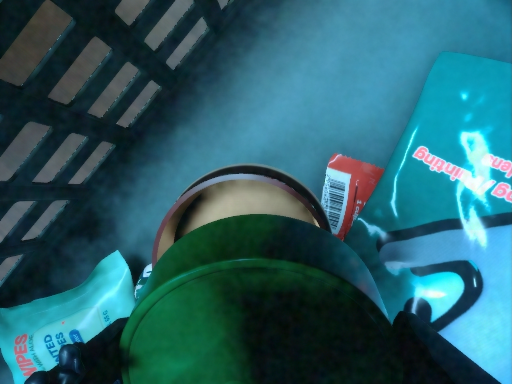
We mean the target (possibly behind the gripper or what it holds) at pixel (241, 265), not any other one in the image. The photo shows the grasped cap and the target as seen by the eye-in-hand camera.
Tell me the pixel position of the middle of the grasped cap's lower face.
(260, 321)
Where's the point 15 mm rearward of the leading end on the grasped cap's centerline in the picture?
(258, 363)
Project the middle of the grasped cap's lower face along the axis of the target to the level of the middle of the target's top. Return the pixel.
(261, 303)
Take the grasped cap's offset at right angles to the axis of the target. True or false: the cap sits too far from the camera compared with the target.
True
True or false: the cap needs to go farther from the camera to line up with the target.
False
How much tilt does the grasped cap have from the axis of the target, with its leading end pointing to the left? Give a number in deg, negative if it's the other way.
4
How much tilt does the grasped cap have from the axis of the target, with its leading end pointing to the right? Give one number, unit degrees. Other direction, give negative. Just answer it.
-4
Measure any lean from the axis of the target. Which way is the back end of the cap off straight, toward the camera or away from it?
Away from the camera, by 18°.
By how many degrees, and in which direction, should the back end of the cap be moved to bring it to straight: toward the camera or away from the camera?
18°, toward the camera
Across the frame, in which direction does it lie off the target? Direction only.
right
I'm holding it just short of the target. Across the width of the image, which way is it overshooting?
To the right.
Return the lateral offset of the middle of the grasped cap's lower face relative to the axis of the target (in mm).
14
